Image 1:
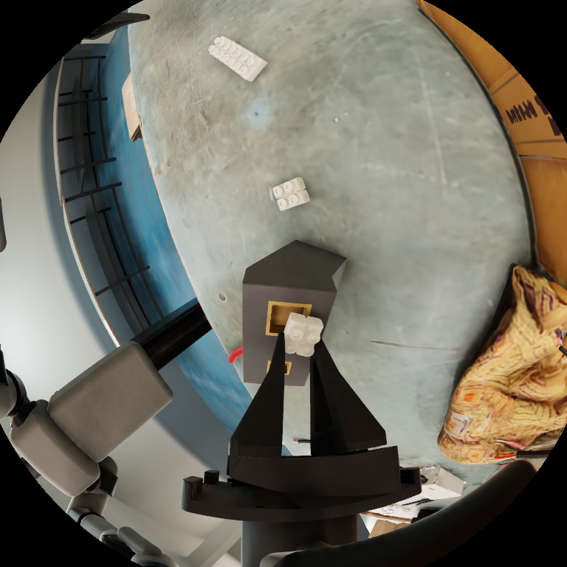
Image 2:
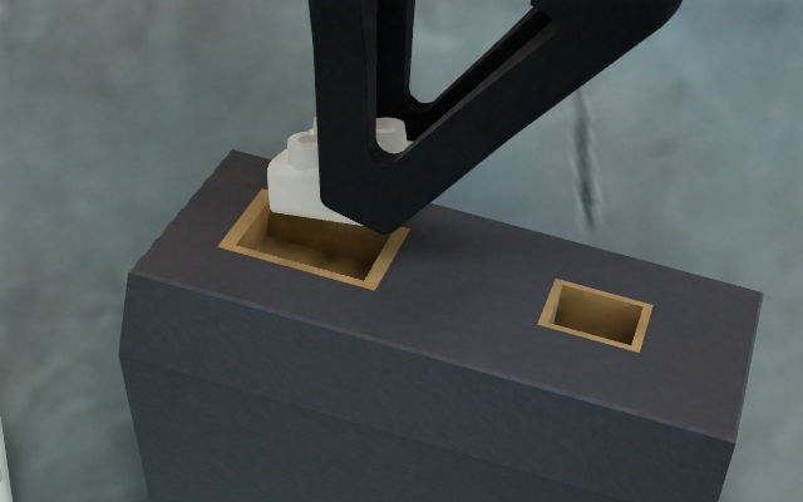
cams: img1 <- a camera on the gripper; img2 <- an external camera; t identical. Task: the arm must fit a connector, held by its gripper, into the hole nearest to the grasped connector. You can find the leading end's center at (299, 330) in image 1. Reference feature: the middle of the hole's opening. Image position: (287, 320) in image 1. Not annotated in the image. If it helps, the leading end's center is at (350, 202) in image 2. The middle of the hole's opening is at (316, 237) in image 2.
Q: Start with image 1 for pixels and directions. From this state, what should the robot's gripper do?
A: Tilt the connector's rear end 2° left and 12° to the far side, pivoting on its leading end. Roll it 10° counterclockwise, as seen from its rear end. Shift the connector 8 mm left and 5 mm to the near side. Then guide it straight in.
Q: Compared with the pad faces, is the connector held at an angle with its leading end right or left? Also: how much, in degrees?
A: 0°
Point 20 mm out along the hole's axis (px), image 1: (288, 344)
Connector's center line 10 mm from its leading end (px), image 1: (301, 339)
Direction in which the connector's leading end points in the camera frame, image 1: [-0.04, -0.36, 0.93]
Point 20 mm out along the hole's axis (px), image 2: (332, 142)
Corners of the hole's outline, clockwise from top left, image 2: (271, 197), (393, 230), (363, 280), (235, 245)
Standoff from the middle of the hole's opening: 5 mm
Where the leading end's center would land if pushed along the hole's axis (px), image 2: (346, 223)
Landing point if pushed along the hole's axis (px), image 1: (299, 325)
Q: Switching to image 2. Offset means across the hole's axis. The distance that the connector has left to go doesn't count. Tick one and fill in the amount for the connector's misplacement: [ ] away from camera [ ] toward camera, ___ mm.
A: Away from camera, 8 mm
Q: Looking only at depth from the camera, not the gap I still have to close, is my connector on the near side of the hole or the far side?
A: It's on the far side.
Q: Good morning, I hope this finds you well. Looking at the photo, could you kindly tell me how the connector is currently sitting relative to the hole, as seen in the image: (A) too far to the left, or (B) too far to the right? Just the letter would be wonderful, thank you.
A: B
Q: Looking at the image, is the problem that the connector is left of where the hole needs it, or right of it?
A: It's right of it.
